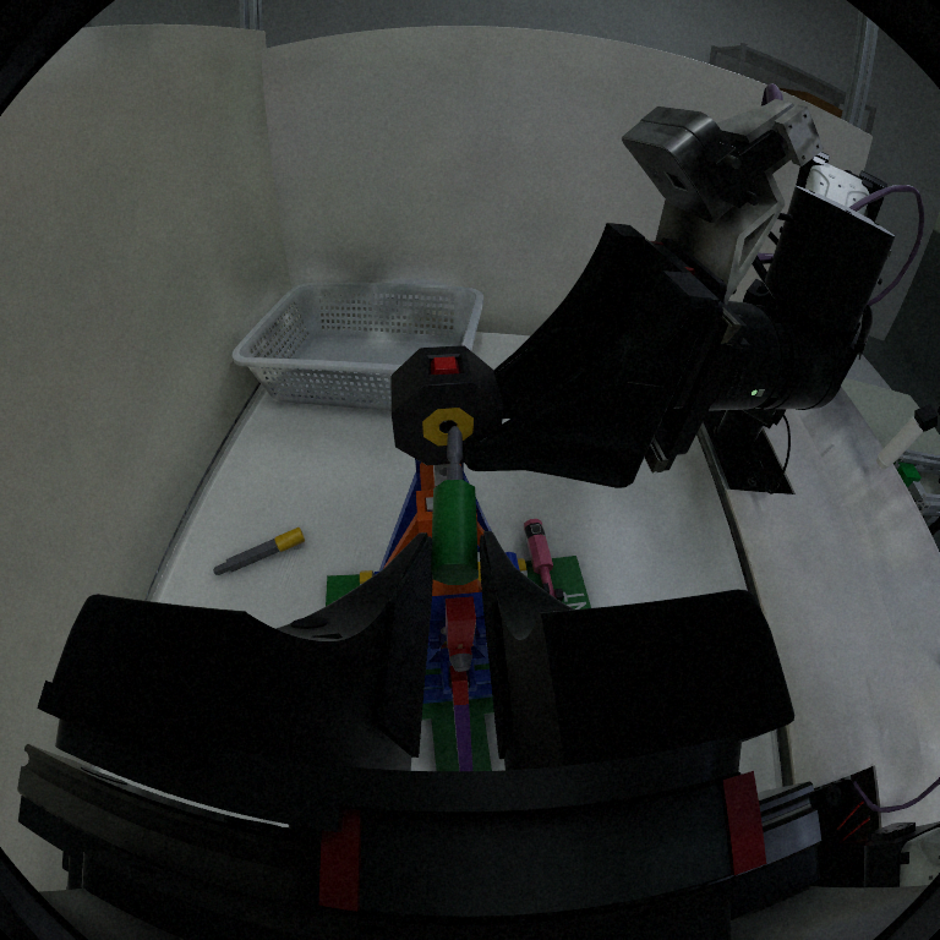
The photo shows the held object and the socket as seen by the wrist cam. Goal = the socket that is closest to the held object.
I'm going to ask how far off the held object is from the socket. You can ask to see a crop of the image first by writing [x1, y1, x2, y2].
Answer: [380, 370, 510, 500]
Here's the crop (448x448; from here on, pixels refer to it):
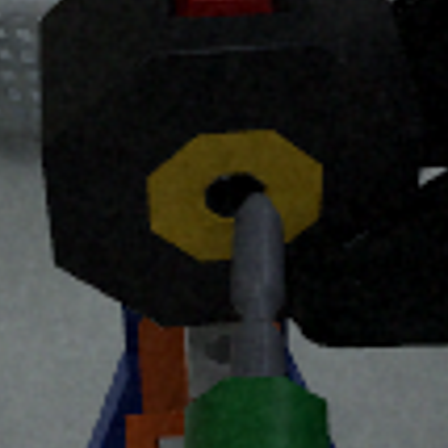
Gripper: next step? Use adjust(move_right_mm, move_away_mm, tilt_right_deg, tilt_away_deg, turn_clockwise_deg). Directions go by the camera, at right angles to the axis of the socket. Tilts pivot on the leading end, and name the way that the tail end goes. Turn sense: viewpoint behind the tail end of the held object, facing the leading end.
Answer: adjust(-2.7, 6.8, 7, 0, 0)
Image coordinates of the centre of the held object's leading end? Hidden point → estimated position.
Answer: [257, 200]
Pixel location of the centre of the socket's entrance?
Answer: [235, 197]
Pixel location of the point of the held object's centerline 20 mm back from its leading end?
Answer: [257, 325]
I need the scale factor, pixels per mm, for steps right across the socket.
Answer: 7.8
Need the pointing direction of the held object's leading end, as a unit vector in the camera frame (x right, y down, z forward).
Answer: [-0.02, -0.76, 0.65]
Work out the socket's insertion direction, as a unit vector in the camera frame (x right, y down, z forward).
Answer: [-0.14, -0.74, 0.65]
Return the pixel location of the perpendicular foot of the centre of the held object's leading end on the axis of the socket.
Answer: [242, 242]
